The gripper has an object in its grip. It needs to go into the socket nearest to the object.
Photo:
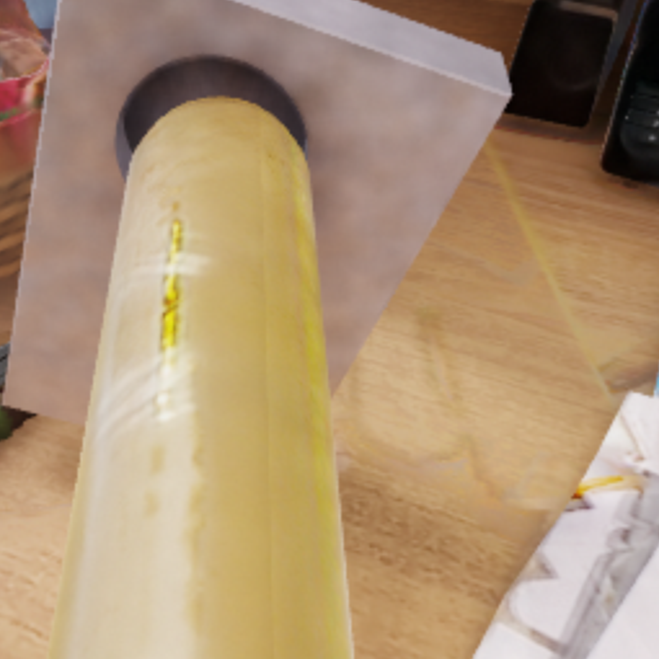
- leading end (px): (219, 180)
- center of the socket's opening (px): (210, 153)
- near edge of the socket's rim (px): (224, 56)
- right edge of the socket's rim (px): (305, 168)
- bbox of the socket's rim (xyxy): [115, 54, 307, 235]
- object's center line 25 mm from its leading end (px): (216, 241)
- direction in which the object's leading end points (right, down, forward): [0.03, -0.77, 0.64]
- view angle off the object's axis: 30°
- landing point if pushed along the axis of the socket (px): (221, 165)

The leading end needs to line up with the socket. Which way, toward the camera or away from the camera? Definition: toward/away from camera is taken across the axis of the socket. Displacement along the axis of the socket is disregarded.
toward

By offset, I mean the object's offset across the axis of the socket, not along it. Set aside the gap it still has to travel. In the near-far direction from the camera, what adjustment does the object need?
Move it nearer the camera.

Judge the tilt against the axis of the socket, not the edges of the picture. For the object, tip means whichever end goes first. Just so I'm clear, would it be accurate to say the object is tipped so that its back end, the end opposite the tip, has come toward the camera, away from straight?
Yes

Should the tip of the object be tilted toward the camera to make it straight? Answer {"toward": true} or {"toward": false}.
{"toward": true}
